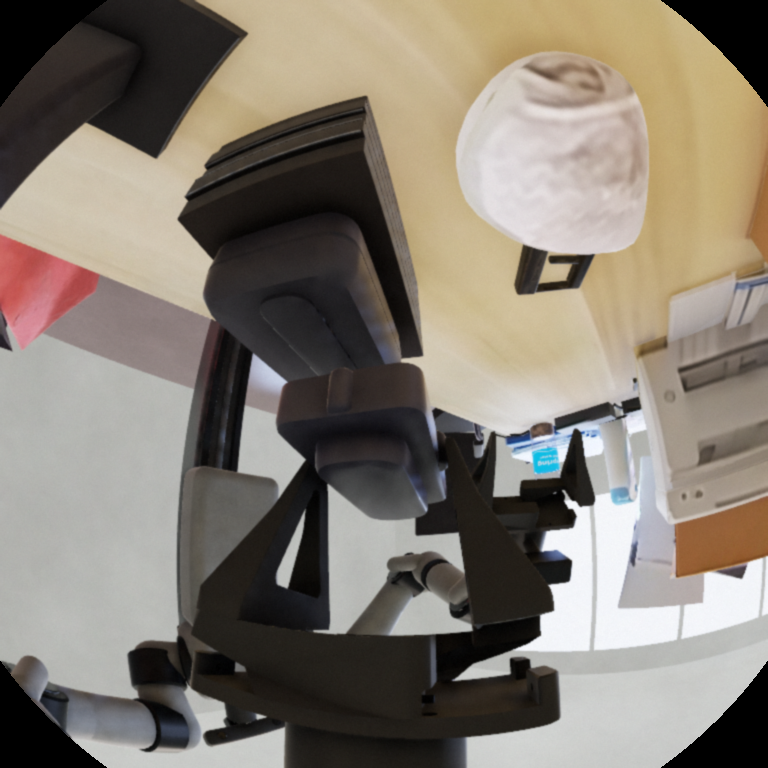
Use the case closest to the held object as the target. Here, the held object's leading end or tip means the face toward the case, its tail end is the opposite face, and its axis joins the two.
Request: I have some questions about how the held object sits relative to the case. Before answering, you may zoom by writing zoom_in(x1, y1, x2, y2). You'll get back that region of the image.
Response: zoom_in(140, 250, 520, 630)
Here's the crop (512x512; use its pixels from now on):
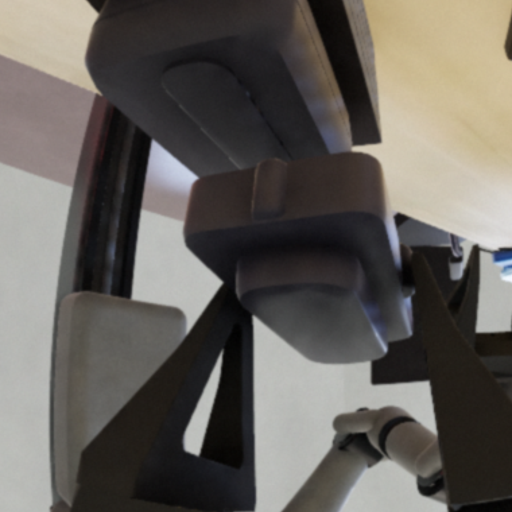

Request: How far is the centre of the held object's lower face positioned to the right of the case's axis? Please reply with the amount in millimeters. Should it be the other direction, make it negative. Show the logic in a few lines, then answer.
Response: Leading end at (325, 260), case at (247, 147)
Gap along the axis ≈ 41.0 mm
Pushed straight on, it lands at (324, 146)
Its miss has a component of 76.5 px right
Scale that way ≈ 2.8 px/mm
Offset = 76.5 / 2.8 = 27.3 mm
=> +27.3

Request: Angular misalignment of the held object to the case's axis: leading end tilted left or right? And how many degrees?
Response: Right, 1°

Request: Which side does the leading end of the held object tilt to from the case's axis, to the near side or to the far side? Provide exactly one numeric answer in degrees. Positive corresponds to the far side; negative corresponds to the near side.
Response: +14
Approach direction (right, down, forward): [-0.01, -0.92, 0.39]
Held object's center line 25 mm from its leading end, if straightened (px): (325, 337)
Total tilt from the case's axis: 14°
